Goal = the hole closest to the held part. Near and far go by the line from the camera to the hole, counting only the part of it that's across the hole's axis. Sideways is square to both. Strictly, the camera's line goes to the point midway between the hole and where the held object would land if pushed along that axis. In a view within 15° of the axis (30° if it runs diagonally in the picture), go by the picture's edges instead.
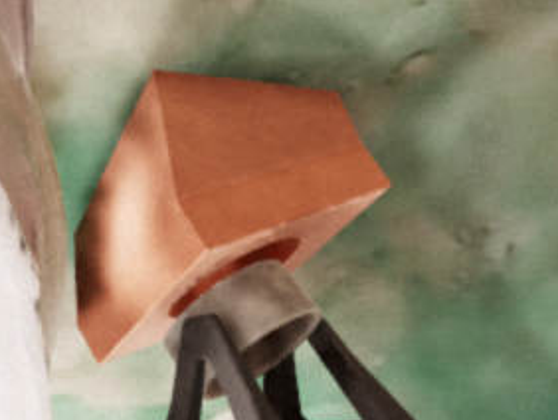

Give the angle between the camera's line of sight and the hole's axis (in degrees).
78

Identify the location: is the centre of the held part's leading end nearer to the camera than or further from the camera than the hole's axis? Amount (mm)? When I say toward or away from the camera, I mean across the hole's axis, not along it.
Can't tell exactly from this view: probably between 18.0 mm nearer and 1.0 mm nearer. A closer look or another angle would help.

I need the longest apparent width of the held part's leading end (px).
144

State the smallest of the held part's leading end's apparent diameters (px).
40

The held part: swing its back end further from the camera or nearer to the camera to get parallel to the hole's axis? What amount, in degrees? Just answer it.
5 degrees further

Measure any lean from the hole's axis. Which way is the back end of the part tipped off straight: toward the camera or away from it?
The back end is tipped toward the camera.

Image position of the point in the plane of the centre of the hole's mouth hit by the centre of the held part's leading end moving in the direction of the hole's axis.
(210,286)

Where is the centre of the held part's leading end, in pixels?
(221,305)

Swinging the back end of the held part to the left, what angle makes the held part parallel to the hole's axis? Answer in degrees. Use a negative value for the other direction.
6

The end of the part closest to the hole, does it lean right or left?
It leans left.

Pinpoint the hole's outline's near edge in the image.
(226,264)

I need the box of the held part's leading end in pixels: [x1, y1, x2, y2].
[162, 258, 280, 349]

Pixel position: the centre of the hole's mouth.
(234,279)

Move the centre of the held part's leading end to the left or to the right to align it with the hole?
right
